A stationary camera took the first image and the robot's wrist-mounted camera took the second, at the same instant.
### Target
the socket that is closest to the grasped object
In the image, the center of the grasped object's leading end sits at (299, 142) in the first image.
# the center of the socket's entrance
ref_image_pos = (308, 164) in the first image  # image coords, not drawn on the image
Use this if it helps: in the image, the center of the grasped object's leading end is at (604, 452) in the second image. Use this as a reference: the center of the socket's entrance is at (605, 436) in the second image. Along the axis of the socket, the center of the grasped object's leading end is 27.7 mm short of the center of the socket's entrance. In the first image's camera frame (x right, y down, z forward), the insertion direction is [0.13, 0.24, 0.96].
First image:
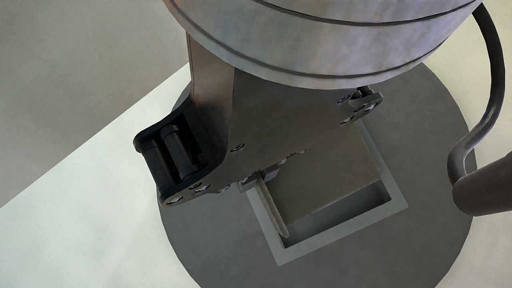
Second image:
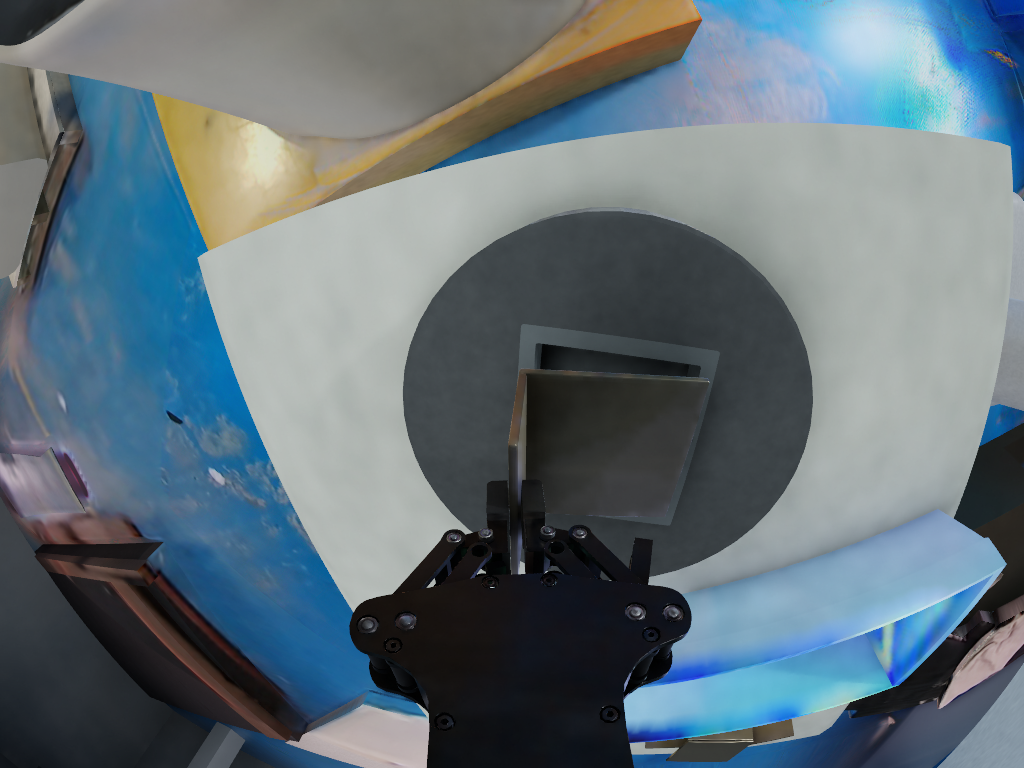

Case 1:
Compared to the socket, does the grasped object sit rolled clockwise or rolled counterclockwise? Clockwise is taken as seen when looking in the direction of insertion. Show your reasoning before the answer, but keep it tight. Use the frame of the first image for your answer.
Across its leading end, its midline runs from (269, 82) to (330, 204)
Matched to the socket, that would run from (271, 81) to (327, 205)
So it's rolled about 2° counterclockwise
=> Counterclockwise
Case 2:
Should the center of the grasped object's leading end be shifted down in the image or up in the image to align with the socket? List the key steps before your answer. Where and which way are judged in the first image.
Leading end at (299, 142), socket at (308, 164)
Gap along the axis ≈ 27.7 mm
Pushed straight in, it lands at (300, 152)
Its miss has a component of 11.8 px up in the image
Scale that way ≈ 1.5 px/mm
Offset = 11.8 / 1.5 = 7.9 mm
=> Down
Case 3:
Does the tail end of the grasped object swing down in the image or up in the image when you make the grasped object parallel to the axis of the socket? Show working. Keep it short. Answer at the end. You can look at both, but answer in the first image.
Leading end at (299, 142)
10 mm back along its center line: (301, 140)
If it were straight, that would be at (298, 138)
The difference has a component of 2.1 px down in the image
At about 1.71 px/mm, that's 2.1 / 1.71 = 1.2 mm
Its tail end leans asin(1.2 / 10) = 7° that way, so its leading end points up in the image
=> Up
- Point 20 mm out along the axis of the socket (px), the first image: (307, 158)
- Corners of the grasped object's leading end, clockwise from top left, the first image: (215, 107), (320, 58), (382, 177), (276, 231)
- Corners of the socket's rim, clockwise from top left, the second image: (535, 342), (701, 366), (661, 513), (523, 492)
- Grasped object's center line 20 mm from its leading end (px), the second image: (606, 488)
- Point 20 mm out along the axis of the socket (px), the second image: (604, 460)
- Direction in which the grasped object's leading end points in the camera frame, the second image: [0.10, -0.59, 0.80]
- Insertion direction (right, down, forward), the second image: [0.21, -0.41, 0.89]
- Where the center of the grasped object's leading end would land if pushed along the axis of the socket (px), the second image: (606, 419)
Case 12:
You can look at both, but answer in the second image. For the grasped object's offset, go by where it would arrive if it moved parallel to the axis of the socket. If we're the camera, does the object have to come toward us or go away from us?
away from us
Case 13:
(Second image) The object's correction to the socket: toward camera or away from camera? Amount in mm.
Away from camera, 9.2 mm.
